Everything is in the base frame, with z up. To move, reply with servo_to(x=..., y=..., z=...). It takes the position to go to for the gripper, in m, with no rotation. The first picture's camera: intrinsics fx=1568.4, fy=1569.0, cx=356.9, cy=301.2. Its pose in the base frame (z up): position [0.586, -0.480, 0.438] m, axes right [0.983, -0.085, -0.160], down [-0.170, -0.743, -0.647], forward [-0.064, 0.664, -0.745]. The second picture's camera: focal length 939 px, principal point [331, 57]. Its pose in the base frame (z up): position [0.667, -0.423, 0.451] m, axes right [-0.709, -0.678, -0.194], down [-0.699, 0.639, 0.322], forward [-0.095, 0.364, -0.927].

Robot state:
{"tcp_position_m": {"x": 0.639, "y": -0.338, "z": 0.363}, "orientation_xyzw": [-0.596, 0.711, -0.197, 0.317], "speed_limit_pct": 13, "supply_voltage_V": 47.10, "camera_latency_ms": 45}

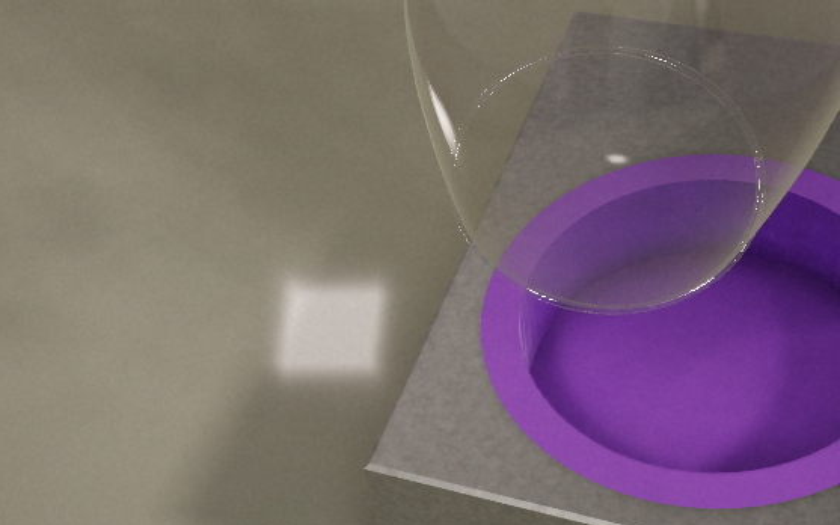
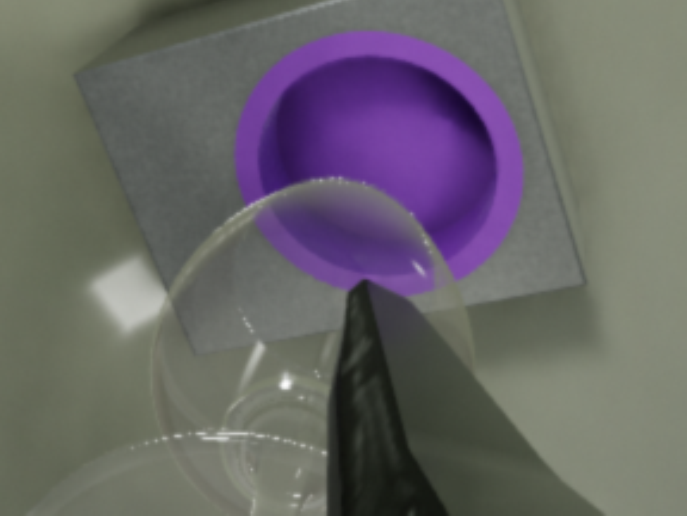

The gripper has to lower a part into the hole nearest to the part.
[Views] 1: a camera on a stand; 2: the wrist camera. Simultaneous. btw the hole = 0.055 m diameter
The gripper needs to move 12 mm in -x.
servo_to(x=0.627, y=-0.338, z=0.363)

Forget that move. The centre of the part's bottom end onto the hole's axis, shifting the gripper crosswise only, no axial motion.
servo_to(x=0.650, y=-0.360, z=0.363)
